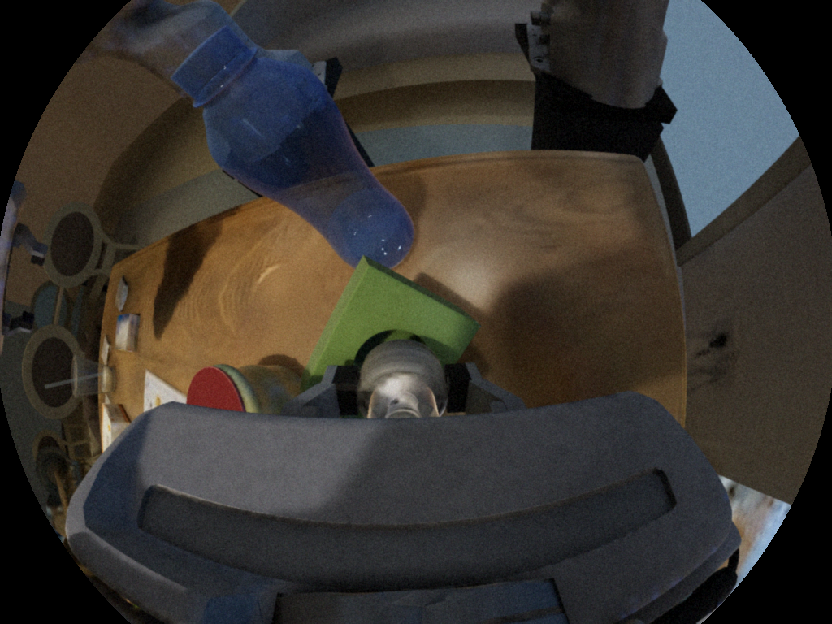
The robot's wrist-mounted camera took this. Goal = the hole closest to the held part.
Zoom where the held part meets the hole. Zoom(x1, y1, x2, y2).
zoom(320, 260, 480, 420)
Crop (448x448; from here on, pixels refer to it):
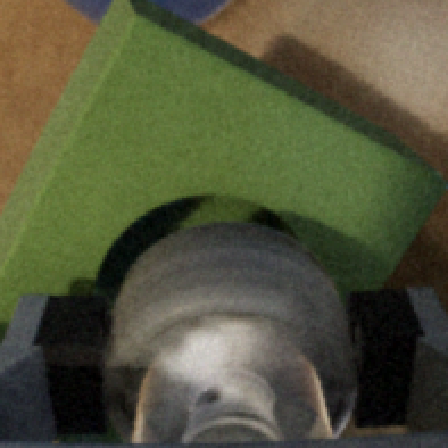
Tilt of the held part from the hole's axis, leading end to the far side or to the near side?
Far side
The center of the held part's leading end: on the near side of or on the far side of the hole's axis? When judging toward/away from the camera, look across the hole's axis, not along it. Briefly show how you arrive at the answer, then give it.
Leading end at (227, 320), hole at (203, 295)
Gap along the axis ≈ 13.0 mm
Pushed straight in, it lands at (213, 283)
Its miss has a component of 7.5 px to the near side
Scale that way ≈ 4.43 px/mm
Offset = 7.5 / 4.43 = 1.7 mm
Answer: Near side
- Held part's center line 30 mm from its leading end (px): (231, 430)
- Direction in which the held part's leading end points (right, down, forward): [-0.06, -0.35, 0.93]
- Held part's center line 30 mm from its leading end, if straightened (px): (272, 427)
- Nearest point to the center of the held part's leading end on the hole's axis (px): (217, 332)
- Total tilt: 11°
